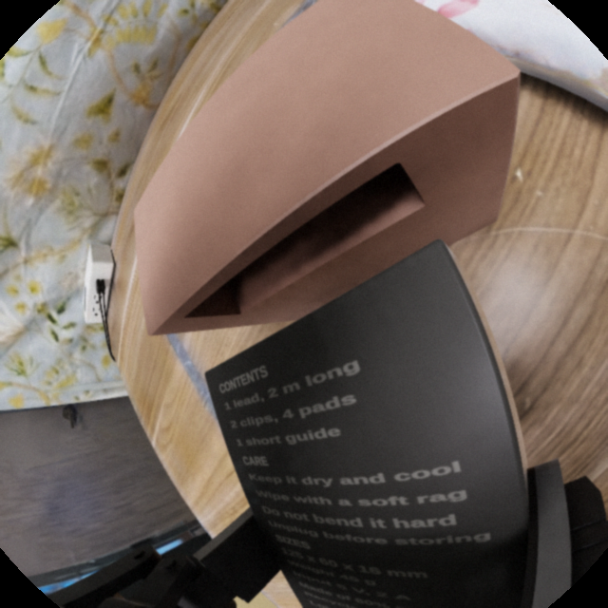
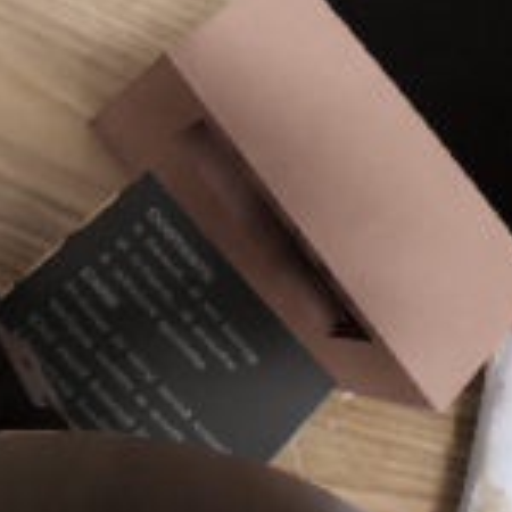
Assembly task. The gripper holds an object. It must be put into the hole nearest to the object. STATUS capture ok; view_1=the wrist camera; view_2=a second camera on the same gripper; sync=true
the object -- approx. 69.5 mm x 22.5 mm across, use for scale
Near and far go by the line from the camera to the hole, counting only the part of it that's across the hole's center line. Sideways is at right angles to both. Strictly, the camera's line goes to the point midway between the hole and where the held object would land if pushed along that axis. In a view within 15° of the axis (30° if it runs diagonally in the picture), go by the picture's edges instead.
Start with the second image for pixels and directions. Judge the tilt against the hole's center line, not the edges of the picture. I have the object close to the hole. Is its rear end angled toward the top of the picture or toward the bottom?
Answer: Bottom

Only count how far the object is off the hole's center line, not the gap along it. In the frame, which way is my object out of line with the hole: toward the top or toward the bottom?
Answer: bottom

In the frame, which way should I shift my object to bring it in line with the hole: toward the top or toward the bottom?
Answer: top

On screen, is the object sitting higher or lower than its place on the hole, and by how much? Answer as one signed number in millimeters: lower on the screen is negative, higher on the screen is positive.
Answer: -1.6 mm

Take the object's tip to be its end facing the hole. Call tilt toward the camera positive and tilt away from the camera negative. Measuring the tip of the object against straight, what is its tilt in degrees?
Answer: -3°

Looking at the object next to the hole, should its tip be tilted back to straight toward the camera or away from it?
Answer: Its tip should be tilted back toward the camera.

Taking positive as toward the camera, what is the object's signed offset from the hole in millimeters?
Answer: +1.5 mm

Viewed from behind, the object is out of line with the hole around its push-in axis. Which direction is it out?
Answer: Counterclockwise
